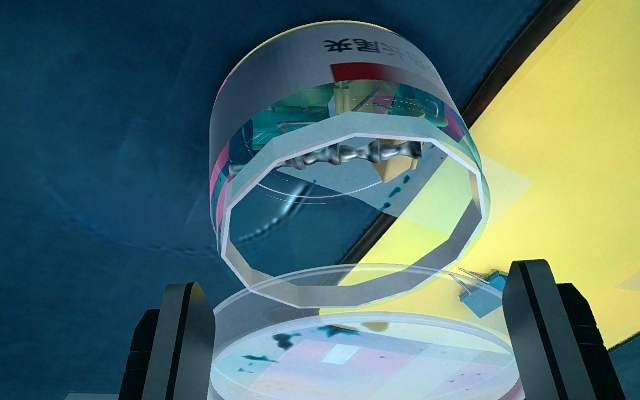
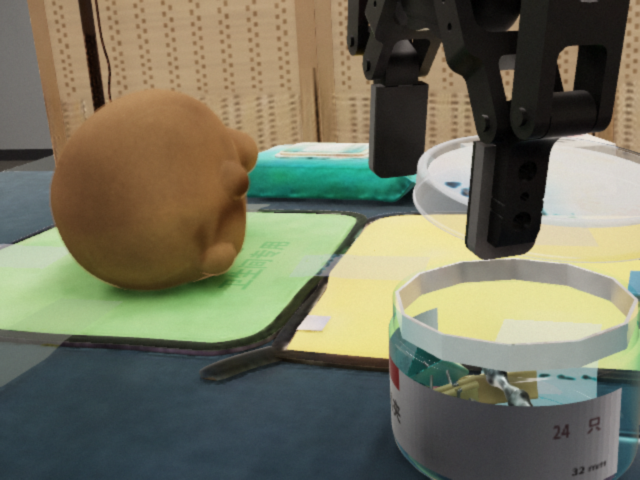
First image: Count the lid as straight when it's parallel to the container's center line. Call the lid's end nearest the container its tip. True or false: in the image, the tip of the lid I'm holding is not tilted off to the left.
True
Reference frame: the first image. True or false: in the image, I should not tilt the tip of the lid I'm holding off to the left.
False
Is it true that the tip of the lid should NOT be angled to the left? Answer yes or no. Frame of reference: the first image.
no
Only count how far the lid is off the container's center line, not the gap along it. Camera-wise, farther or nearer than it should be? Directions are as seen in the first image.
Farther
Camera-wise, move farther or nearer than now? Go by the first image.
Nearer
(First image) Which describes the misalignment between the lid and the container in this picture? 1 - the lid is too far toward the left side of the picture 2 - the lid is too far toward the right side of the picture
1
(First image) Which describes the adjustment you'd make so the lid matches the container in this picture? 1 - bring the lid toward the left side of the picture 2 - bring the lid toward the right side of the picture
2
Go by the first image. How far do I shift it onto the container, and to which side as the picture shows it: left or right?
7.1 mm to the right
